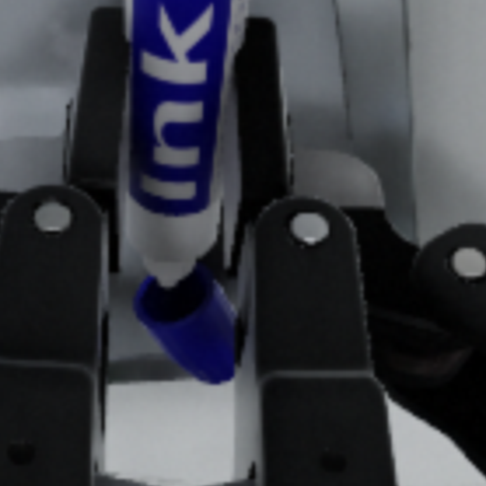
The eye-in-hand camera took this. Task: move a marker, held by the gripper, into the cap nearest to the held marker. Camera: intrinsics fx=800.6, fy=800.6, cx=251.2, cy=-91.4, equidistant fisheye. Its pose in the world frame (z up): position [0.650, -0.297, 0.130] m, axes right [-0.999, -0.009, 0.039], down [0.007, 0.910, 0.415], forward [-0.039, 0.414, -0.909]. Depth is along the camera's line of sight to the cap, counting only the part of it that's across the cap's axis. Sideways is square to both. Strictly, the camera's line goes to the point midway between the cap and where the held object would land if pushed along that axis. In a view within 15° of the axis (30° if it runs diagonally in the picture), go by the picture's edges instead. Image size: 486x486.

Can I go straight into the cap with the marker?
Not yet. Swing the marker's back end 20 deg left and 17 deg away from the camera, pivoting on its leading end. Then guide it straight in.
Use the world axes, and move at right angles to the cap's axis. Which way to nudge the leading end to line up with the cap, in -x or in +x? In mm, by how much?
0 mm
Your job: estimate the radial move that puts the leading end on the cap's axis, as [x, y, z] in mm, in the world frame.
[0.5, 0.2, 0.5]
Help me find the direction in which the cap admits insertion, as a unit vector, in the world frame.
[-0.34, 0.94, 0.00]
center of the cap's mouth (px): x=173, y=294
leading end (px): x=167, y=280
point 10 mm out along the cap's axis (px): x=154, y=266
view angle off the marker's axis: 34 deg
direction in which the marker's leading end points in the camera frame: [-0.11, 0.87, 0.48]
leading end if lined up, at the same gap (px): x=165, y=282
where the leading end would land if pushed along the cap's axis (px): x=176, y=292
